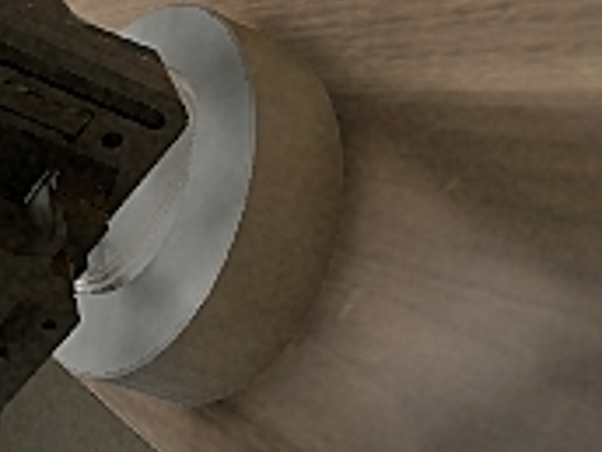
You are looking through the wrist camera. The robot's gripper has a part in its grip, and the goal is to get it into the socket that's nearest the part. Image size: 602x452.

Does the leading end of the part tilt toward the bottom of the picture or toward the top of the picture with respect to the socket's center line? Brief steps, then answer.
Leading end at (130, 183)
10 mm back along its center line: (100, 166)
If it were straight, that would be at (100, 171)
The difference has a component of 4.9 px toward the top of the picture
At about 3.49 px/mm, that's 4.9 / 3.49 = 1.4 mm
Its tail end leans asin(1.4 / 10) = 8° that way, so its leading end points toward the bottom of the picture
Answer: Down
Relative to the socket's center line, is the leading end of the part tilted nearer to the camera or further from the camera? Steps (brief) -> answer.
If it were straight, the part would be seen about 60° from end-on
It's seen about 70° from end-on
Its tail end leans 70 - 60 = 10° further from the camera, so its leading end points nearer to the camera
Answer: Nearer
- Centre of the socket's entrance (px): (116, 173)
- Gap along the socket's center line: 7.4 mm
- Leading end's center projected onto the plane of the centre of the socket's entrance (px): (151, 191)
